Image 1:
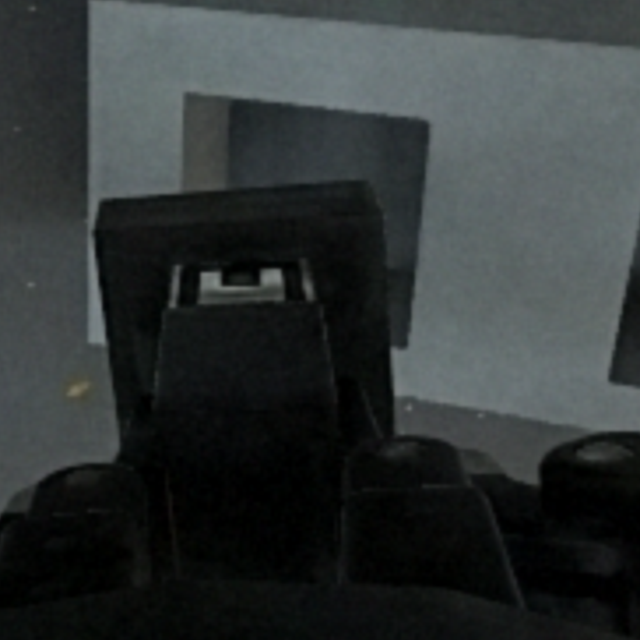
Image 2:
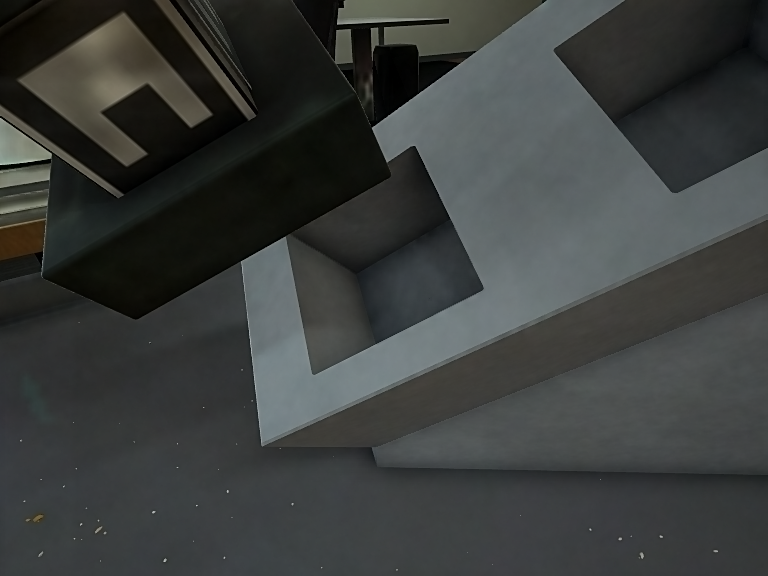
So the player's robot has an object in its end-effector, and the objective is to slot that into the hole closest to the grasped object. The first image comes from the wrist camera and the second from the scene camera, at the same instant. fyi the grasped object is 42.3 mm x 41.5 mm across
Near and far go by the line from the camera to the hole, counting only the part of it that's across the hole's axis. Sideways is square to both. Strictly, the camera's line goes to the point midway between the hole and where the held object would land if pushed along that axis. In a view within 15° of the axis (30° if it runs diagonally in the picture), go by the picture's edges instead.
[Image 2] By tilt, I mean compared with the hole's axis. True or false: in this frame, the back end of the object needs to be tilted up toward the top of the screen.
False
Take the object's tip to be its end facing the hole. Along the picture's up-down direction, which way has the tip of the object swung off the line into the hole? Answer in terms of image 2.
Downward
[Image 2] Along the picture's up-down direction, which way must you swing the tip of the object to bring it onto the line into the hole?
Upward
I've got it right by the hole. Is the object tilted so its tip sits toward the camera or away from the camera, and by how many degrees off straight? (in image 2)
Tip away from the camera, 6°
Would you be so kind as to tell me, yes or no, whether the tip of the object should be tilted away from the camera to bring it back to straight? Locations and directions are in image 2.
No
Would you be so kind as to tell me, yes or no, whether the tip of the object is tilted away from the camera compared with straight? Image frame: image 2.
Yes
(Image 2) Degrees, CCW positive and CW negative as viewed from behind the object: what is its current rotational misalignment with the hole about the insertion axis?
8°
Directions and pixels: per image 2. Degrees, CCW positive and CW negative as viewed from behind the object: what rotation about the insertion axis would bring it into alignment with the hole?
-8°
